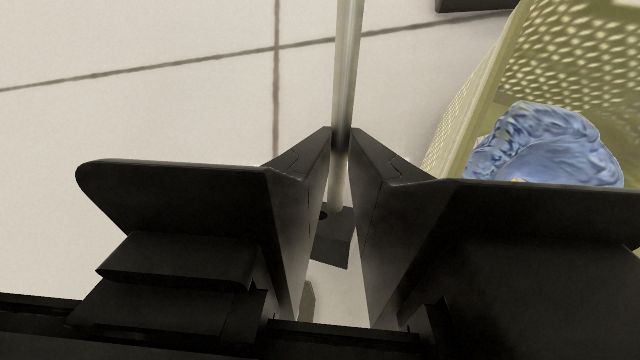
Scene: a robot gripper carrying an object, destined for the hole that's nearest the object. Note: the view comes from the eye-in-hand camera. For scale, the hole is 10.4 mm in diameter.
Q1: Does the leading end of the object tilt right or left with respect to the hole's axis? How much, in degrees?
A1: 0°
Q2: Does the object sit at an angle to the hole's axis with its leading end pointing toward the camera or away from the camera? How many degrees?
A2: Away, 10°
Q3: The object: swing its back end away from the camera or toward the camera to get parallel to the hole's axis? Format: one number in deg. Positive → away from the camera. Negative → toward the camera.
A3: 10
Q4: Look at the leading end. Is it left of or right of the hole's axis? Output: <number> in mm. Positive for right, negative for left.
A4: 9.0
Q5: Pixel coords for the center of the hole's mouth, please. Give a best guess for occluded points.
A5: (319, 215)
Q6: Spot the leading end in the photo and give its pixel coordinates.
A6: (334, 208)
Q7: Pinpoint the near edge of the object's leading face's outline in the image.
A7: (334, 213)
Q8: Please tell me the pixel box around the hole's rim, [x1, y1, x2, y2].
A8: [310, 210, 327, 220]
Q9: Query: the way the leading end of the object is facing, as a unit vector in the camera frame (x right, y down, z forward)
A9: [-0.02, 0.85, 0.53]
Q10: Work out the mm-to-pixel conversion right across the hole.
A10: 1.6
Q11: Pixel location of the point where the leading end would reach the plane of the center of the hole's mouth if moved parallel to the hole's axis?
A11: (333, 216)
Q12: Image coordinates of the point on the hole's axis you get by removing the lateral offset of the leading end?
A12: (319, 207)
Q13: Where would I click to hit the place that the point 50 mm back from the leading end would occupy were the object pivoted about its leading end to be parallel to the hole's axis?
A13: (340, 121)
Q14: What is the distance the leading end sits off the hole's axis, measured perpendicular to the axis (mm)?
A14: 9.0 mm
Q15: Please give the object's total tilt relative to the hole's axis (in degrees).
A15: 10°
